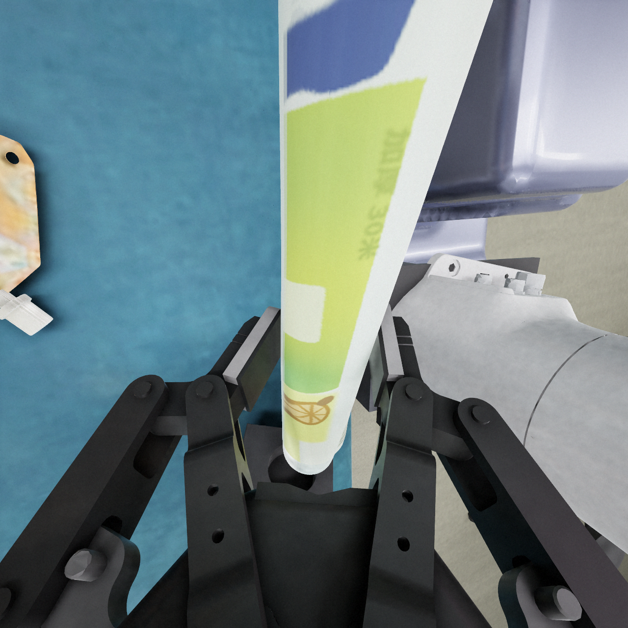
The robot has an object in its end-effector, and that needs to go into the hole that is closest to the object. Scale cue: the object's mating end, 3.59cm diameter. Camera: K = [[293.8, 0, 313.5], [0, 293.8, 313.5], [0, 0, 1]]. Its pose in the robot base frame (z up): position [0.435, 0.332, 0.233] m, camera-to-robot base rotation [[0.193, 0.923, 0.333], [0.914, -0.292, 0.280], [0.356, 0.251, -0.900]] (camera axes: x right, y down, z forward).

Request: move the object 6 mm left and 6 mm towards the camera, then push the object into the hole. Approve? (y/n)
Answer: No. Swing the object's rear end 4 degrees right and 3 degrees away from the camera, pivoting on its leading end. Then make that move, and guide it straight in.
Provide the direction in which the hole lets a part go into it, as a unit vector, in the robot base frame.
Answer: [0.86, -0.17, -0.48]
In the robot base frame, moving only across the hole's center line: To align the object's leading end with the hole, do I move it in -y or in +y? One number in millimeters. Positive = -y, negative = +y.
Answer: 9
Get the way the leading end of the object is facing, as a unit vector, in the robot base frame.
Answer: [0.87, -0.08, -0.48]
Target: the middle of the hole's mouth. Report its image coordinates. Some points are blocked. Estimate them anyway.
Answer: x=292, y=467
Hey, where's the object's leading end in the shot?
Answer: x=308, y=447
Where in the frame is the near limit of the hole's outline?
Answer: x=283, y=494
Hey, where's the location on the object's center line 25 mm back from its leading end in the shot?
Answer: x=311, y=432
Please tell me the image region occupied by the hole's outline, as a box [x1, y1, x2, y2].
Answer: [267, 442, 317, 495]
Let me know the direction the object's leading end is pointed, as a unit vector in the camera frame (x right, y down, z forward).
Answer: [-0.07, 0.70, 0.71]
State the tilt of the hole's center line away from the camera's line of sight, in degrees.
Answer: 20
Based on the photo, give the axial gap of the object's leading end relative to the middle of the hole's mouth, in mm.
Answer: 27
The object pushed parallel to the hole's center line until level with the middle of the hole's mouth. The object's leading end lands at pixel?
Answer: x=303, y=462
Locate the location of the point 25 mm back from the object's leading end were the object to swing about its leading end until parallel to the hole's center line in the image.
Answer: x=314, y=430
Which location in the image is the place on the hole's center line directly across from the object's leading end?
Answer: x=297, y=452
